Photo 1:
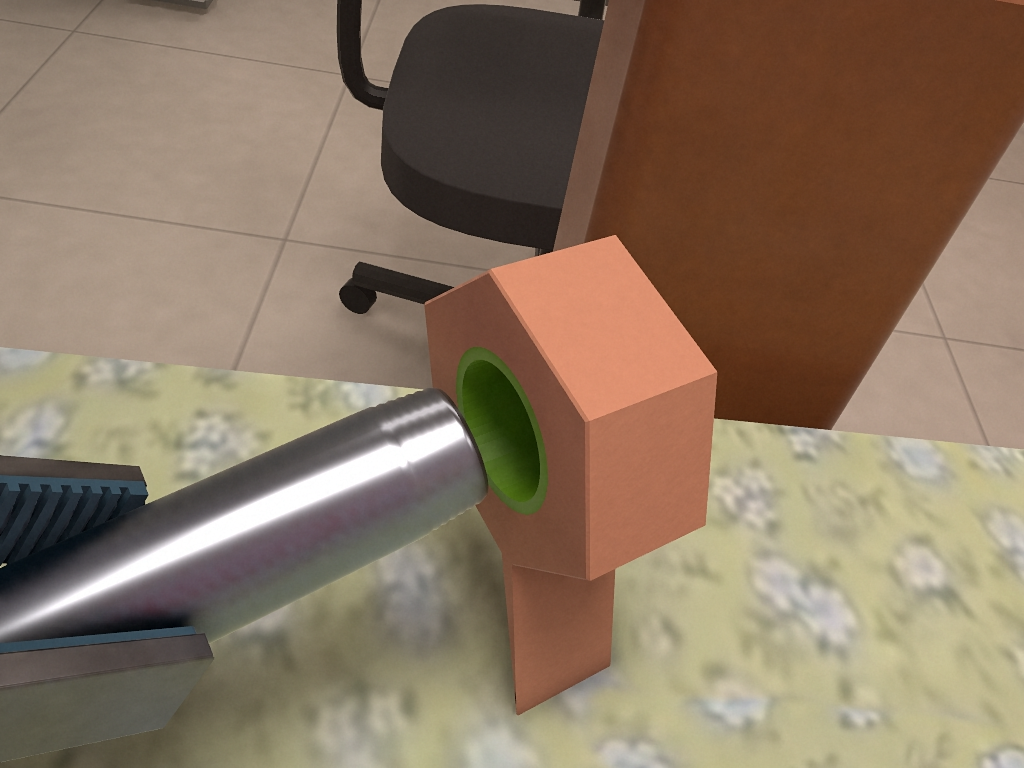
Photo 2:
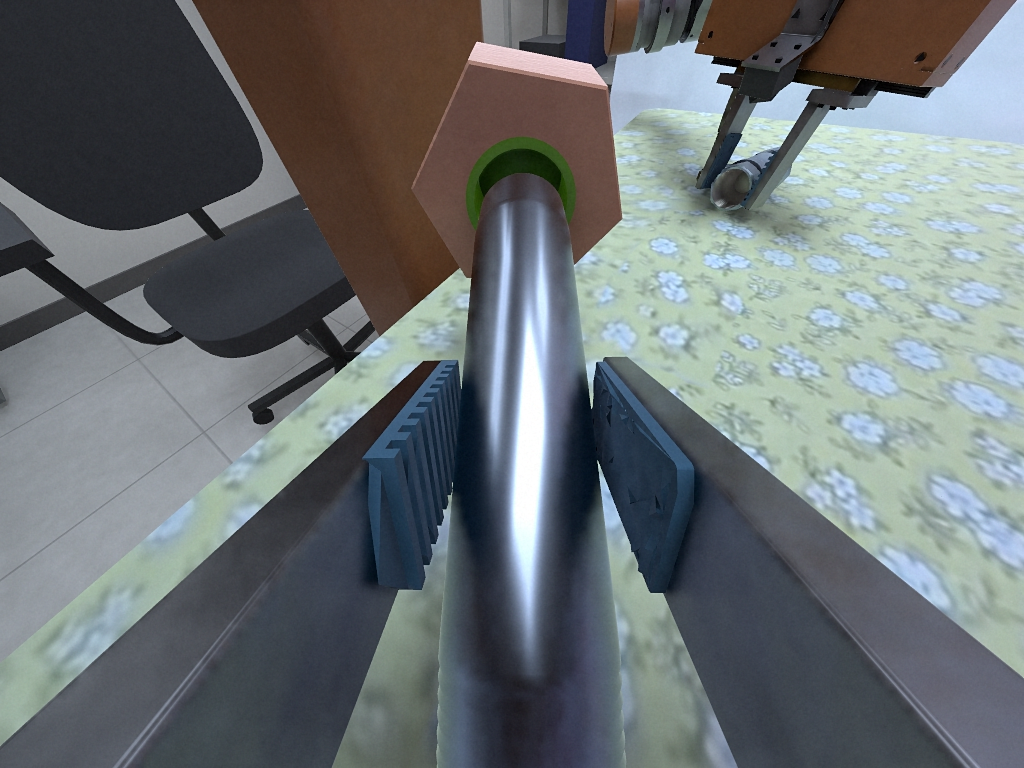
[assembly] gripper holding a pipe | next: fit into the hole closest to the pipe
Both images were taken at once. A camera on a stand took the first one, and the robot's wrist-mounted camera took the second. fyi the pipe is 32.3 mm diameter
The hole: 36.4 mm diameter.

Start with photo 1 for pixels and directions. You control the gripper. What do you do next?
Tilt the pipe's back end 4.7 degrees up in the image and 7.8 degrees toward the camera, pivoting on its leading end. Move the pipe 1.7 mm away from the camera. Then guide it straight in.
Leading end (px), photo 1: (459, 442)
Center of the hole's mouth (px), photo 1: (498, 431)
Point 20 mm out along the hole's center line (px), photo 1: (425, 458)
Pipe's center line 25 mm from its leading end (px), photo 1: (362, 487)
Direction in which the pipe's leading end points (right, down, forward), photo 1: [0.86, -0.39, 0.32]
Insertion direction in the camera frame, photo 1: [0.85, -0.29, 0.44]
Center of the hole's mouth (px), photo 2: (520, 204)
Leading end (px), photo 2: (521, 213)
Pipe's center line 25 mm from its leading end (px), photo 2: (522, 262)
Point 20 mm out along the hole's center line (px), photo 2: (521, 231)
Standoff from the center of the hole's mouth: 11.3 mm
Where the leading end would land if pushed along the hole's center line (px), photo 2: (521, 199)
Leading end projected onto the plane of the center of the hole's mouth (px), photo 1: (500, 427)
